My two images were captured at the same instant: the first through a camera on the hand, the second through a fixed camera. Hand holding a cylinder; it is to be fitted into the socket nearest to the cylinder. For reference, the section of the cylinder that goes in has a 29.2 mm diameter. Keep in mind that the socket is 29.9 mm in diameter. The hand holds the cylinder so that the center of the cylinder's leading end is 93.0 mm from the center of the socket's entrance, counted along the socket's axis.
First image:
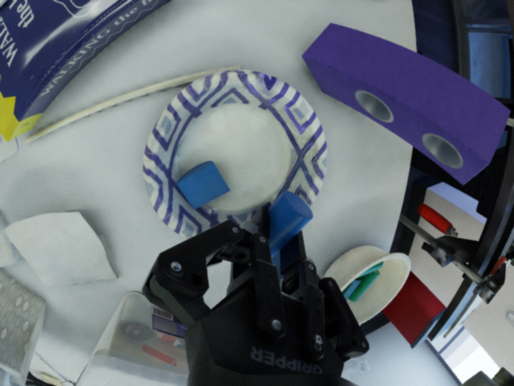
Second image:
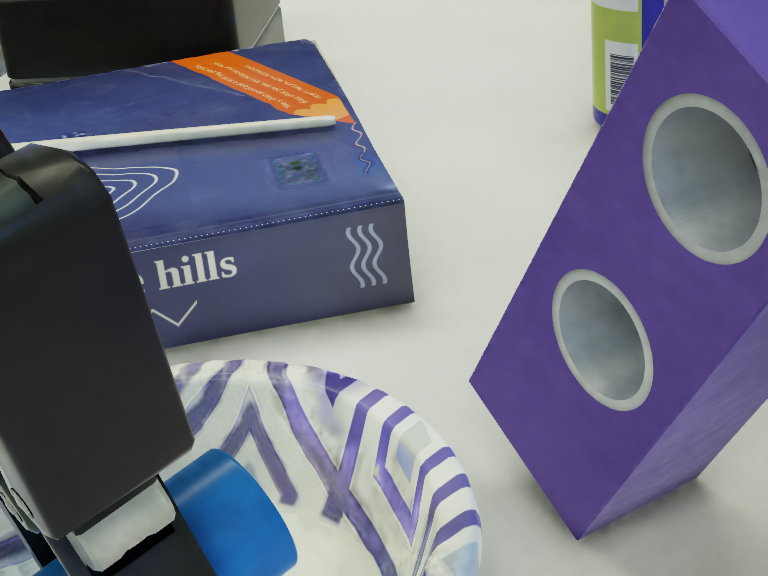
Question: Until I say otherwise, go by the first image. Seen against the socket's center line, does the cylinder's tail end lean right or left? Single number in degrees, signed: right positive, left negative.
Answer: -4
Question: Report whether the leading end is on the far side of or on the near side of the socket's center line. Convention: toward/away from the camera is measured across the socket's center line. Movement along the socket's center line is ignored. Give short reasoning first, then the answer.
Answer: The first image: leading end at (299, 204), socket at (373, 106)
The second image: leading end at (254, 505), socket at (600, 340)
Let g be the gap along the axis, d the offset away from the first image's camera, and s the offset to the right in the first image
s ≈ -0.1 mm
In the first image it looks 86.1 mm out along the axis: 0.92 g + 0.4 d = 86.1
In the second image it looks 2.0 mm across the axis (down is positive): 1.0 d + 0.02 s = 2.0
Solving: g = 92.7 mm, d = 2.0 mm
Answer: far side
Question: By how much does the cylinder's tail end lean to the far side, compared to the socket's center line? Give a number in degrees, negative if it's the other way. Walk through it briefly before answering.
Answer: If it were straight, the cylinder would be seen about 97° from end-on
It's seen about 110° from end-on
Its tail end leans 110 - 97 = 13° to the far side, so its leading end points to the near side
Answer: +13
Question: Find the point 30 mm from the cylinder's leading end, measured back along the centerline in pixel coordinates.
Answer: (274, 230)
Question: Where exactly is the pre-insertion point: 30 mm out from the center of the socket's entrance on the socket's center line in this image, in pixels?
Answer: (351, 136)
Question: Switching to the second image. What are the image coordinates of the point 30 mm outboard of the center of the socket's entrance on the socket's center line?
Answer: (498, 386)
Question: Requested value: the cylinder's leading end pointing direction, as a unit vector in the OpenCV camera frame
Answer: [0.75, -0.53, 0.40]
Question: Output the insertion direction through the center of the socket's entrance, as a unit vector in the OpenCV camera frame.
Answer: [0.83, -0.32, 0.45]
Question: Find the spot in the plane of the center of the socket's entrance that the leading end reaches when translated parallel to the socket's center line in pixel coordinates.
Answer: (603, 348)
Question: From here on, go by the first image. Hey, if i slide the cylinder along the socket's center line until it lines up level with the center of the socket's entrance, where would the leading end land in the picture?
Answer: (373, 107)
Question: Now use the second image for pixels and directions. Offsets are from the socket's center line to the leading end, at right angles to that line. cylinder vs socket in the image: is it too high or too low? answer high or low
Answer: low
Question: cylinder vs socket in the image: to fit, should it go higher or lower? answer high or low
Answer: high
